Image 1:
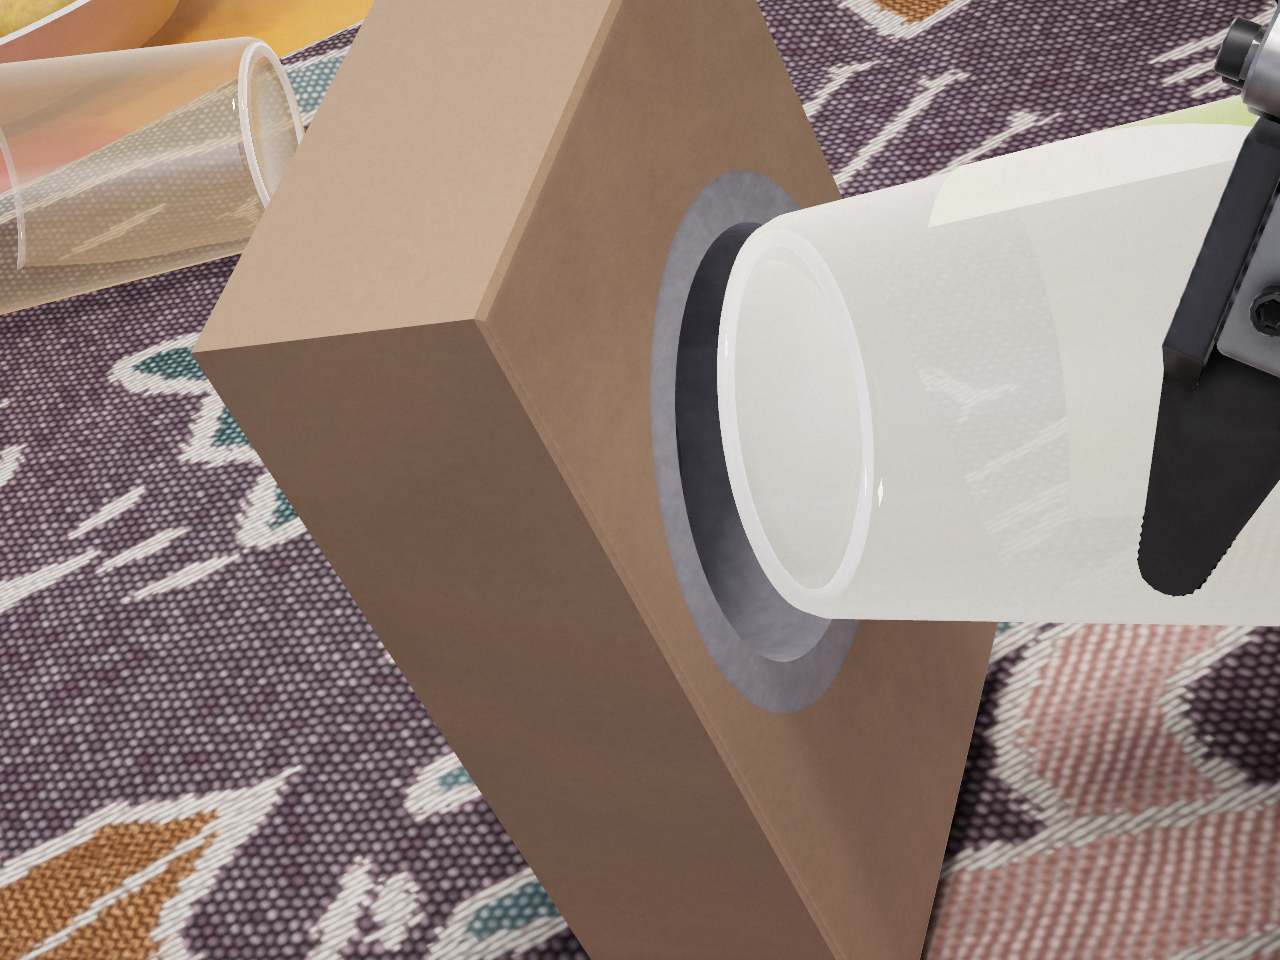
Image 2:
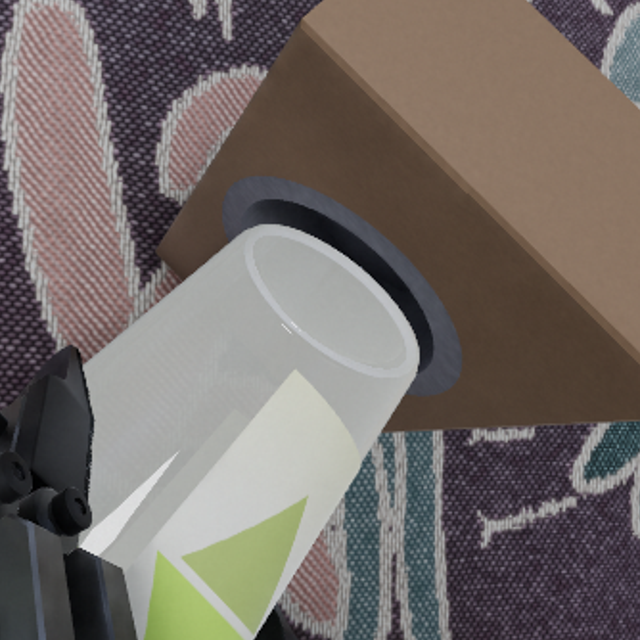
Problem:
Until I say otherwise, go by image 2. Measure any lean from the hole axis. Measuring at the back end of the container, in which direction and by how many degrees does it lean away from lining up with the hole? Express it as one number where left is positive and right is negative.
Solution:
-3°
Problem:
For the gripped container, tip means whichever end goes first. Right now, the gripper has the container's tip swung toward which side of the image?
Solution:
Left
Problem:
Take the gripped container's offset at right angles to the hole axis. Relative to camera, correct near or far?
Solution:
Far
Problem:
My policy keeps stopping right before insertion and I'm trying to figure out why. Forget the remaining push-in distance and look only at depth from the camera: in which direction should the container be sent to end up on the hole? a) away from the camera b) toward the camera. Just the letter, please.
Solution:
a
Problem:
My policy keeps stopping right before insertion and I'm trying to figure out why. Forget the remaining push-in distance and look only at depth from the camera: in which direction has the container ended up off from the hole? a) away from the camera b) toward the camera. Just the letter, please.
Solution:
b
